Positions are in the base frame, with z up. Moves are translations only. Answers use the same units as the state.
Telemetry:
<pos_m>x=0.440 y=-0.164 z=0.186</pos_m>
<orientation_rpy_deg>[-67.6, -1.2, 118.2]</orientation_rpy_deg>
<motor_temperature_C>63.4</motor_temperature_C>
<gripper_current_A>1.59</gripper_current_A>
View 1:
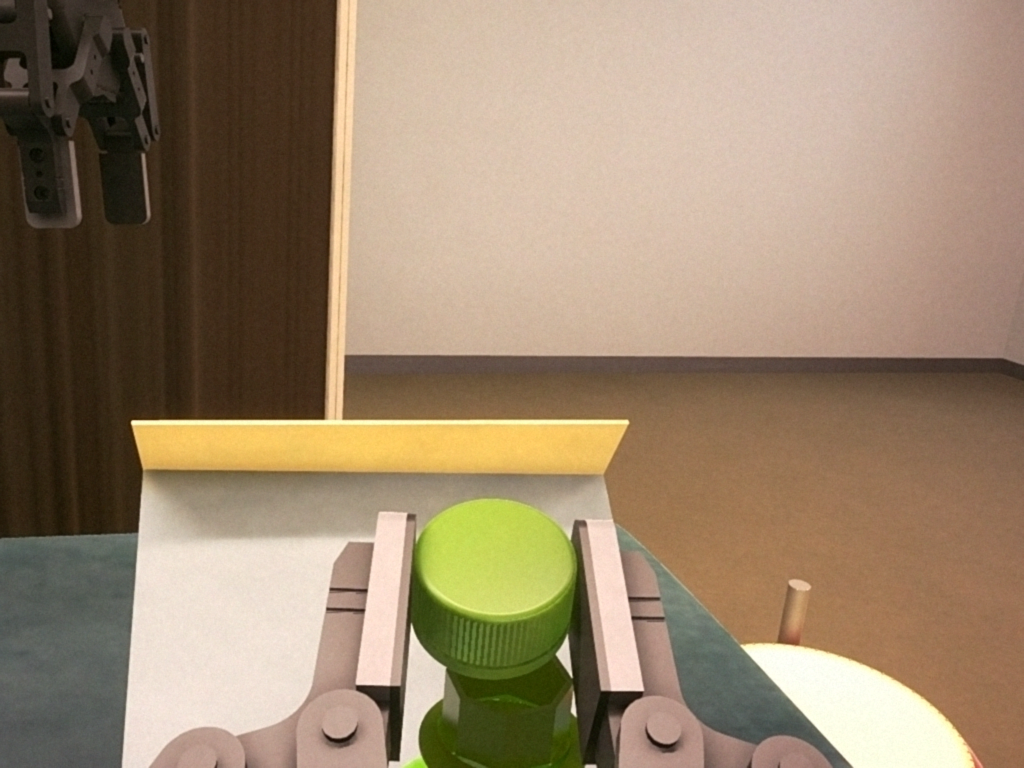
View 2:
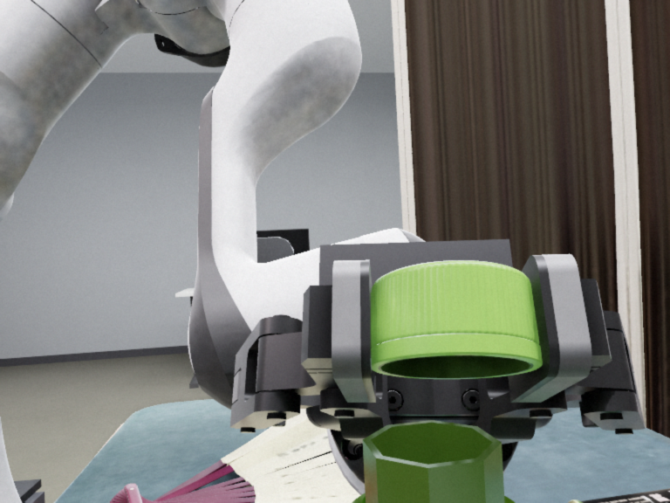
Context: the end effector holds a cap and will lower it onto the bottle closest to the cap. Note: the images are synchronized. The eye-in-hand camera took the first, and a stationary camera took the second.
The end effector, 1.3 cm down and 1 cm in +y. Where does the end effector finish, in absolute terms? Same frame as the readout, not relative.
x=0.440 y=-0.154 z=0.173

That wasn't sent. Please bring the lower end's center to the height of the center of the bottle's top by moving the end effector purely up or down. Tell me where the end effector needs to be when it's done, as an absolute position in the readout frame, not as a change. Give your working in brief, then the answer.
Now at x=0.440 y=-0.164 z=0.186
Move by x=0.000 y=0.000 z=-0.013
x: 0.440 + 0.000 = 0.440
y: -0.164 + 0.000 = -0.164
z: 0.186 - 0.013 = 0.173
Final answer: x=0.440 y=-0.164 z=0.173
